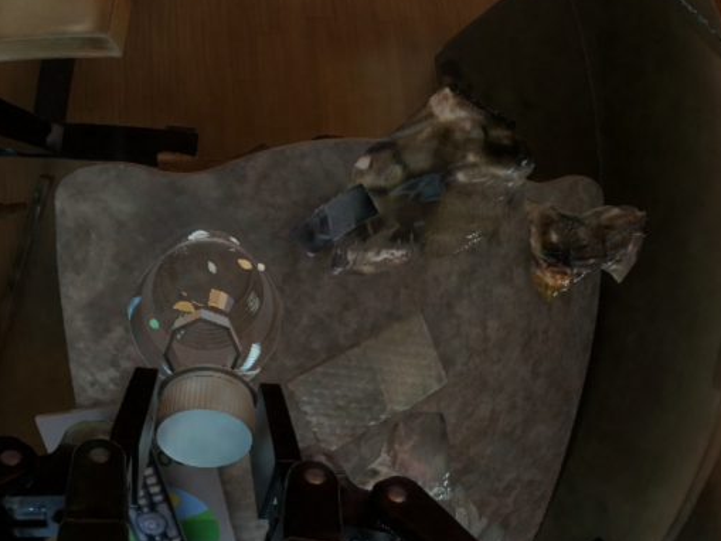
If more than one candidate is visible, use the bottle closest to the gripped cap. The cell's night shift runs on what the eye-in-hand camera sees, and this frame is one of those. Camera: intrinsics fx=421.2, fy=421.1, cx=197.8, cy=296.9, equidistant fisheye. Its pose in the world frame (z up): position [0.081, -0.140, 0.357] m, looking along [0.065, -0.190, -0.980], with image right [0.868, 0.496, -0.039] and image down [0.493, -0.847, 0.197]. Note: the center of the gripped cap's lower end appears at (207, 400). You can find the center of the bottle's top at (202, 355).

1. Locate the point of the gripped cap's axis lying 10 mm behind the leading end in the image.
(205, 425)
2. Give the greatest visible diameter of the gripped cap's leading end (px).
100
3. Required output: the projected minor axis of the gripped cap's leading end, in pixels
68
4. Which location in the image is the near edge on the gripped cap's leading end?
(209, 363)
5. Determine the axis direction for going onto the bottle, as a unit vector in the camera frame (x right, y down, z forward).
[0.04, -0.20, 0.98]
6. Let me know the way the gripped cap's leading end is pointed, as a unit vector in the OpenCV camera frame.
[0.07, -0.54, 0.84]
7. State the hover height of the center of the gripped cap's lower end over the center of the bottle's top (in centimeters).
0.8
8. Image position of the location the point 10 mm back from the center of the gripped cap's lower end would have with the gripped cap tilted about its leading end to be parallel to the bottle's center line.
(206, 415)
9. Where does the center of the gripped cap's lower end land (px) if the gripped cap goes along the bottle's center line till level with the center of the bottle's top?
(207, 389)
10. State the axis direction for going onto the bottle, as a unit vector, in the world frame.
[0.00, 0.00, -1.00]
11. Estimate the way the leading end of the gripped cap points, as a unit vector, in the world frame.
[-0.15, 0.33, -0.93]
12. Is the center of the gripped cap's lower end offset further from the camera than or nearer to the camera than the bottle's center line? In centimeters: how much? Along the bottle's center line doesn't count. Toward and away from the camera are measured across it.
1.2 cm further
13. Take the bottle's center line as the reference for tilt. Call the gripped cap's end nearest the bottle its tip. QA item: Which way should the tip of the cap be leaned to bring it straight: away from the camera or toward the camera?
The tip should be leaned 21° away from the camera.
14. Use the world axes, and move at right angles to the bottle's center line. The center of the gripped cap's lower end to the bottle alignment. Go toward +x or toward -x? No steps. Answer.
-x
